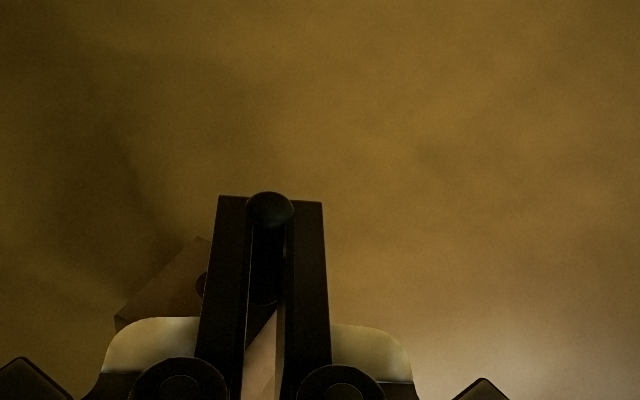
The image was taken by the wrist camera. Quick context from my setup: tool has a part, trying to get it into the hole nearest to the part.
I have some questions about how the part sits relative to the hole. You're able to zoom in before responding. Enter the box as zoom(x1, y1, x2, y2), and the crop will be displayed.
zoom(150, 150, 390, 390)
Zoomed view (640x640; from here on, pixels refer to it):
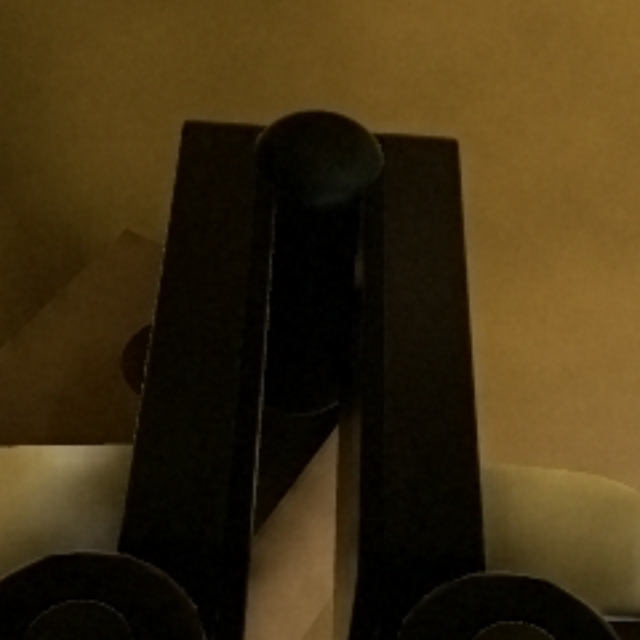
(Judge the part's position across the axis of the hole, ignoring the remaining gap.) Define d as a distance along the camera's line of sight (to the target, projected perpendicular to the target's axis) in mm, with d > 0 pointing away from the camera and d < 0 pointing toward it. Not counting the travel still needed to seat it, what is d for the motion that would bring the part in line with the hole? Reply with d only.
3
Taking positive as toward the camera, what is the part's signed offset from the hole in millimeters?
+3 mm
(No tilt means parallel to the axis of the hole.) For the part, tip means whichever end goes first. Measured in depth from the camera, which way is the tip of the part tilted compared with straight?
Away from the camera
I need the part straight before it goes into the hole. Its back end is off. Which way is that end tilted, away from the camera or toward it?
Toward the camera.
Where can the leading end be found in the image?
(297, 379)
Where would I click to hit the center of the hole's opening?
(185, 361)
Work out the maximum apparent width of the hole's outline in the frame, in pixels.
127
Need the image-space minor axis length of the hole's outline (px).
93
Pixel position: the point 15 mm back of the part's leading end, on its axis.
(311, 242)
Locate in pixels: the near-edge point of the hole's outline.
(180, 409)
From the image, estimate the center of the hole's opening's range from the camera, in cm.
12.6 cm
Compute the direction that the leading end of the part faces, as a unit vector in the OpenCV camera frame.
[-0.13, 0.75, 0.65]
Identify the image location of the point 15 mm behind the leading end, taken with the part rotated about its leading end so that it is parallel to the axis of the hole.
(310, 236)
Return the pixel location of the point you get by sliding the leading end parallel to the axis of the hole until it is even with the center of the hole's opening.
(296, 390)
